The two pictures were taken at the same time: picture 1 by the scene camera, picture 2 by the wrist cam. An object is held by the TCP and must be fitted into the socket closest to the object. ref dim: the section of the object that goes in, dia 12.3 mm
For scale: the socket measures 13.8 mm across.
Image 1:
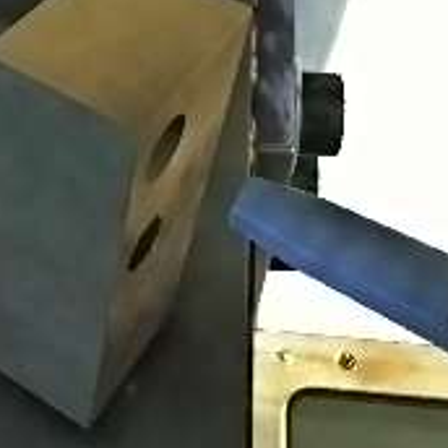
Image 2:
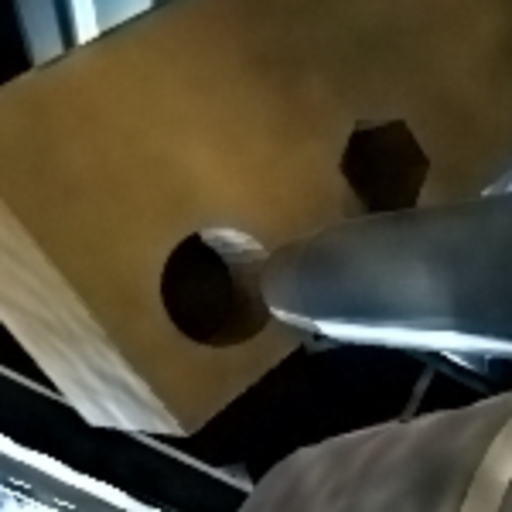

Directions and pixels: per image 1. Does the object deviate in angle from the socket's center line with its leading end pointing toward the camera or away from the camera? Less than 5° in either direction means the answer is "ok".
ok
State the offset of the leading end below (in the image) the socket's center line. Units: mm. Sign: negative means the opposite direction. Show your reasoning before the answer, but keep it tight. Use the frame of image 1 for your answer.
Leading end at (241, 199), socket at (165, 149)
Gap along the axis ≈ 15.5 mm
Pushed straight in, it lands at (161, 157)
Its miss has a component of 9.2 px down in the image
Scale that way ≈ 5.76 px/mm
Offset = 9.2 / 5.76 = 1.6 mm
So: +1.6
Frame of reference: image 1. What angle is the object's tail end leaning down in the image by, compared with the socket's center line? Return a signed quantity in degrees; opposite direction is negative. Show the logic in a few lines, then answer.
Leading end at (241, 199)
30 mm back along its center line: (416, 286)
If it were straight, that would be at (413, 290)
The difference has a component of 5.2 px up in the image
At about 6.47 px/mm, that's 5.2 / 6.47 = 0.8 mm
Its tail end leans asin(0.8 / 30) = 2° that way, so its leading end points down in the image
So: -2
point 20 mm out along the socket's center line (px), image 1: (269, 203)
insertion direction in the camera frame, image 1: [-0.83, -0.43, 0.34]
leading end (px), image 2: (301, 282)
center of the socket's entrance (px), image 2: (222, 287)
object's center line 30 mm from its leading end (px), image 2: (457, 277)
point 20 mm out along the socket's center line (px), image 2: (308, 279)
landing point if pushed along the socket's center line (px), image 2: (235, 288)
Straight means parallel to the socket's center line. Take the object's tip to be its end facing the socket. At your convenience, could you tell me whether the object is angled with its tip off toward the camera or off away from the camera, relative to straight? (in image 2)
Away
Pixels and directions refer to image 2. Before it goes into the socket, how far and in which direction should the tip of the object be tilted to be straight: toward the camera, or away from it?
2° toward the camera
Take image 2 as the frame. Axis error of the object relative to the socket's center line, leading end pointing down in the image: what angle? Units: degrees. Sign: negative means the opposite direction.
-1
